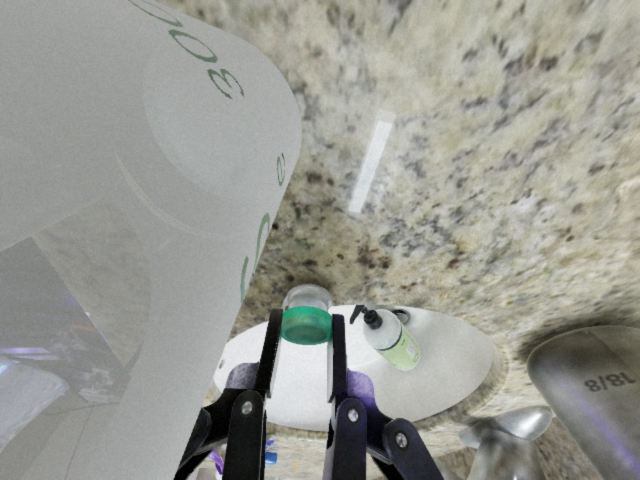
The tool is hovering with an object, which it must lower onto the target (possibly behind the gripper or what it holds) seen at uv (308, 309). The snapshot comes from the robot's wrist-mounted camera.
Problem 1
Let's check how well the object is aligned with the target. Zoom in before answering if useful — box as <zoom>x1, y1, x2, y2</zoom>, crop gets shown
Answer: <zoom>250, 260, 350, 360</zoom>
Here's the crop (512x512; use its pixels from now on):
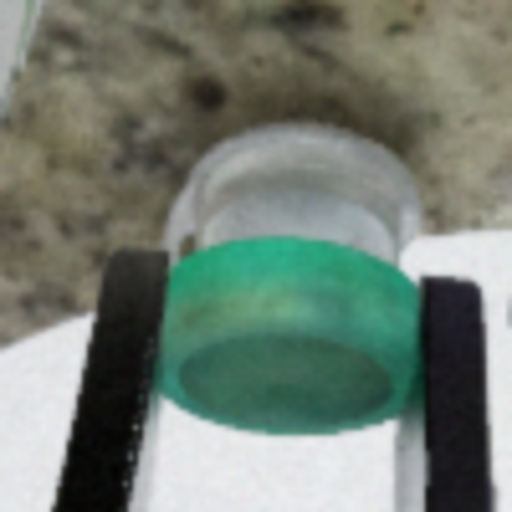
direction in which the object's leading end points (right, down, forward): [0.03, -0.68, 0.73]
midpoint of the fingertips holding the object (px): (291, 306)
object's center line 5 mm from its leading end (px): (288, 347)
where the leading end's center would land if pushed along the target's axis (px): (300, 216)
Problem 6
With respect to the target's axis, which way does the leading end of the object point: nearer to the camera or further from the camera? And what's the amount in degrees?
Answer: nearer, 7 degrees
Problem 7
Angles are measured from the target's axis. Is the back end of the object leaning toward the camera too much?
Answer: No
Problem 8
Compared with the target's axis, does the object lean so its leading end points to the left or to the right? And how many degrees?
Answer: left, 1 degree
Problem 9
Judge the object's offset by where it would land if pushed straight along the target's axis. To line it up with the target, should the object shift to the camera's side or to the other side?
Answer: the other side
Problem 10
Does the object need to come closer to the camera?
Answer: No.
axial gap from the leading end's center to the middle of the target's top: 12.4 mm
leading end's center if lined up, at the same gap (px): (289, 340)
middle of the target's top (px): (297, 252)
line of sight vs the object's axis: 63 degrees
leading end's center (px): (292, 304)
